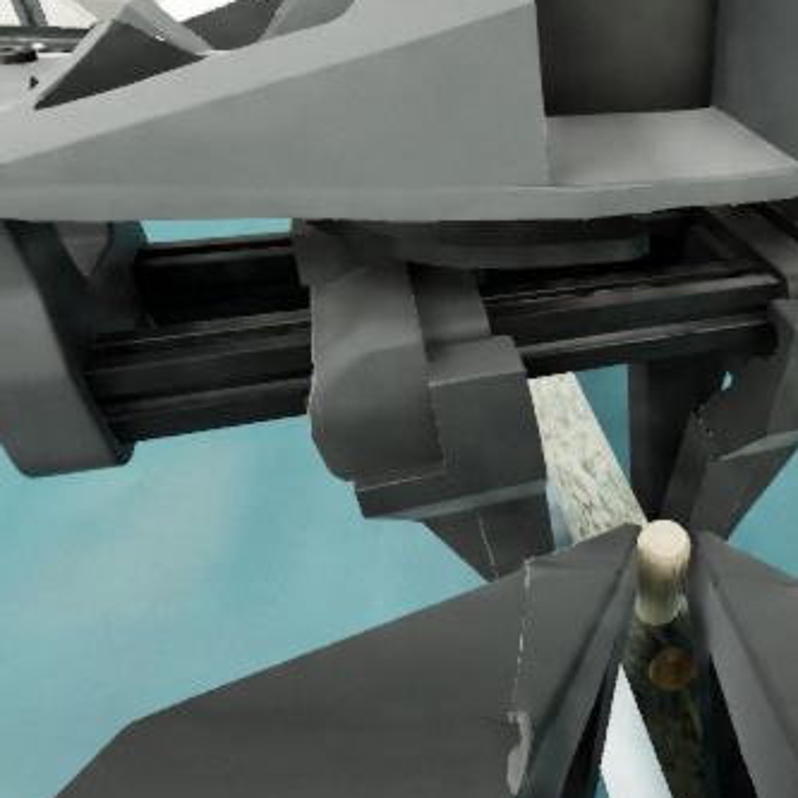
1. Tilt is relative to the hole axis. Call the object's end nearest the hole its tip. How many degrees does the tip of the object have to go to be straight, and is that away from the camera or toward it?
14°, toward the camera

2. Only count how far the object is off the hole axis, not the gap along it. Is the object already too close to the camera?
No

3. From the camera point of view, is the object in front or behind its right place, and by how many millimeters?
Behind, 9.5 mm

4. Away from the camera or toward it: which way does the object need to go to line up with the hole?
toward

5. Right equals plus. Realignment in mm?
3.8 mm

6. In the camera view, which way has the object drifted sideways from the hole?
To the left

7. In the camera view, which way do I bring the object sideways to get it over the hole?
To the right
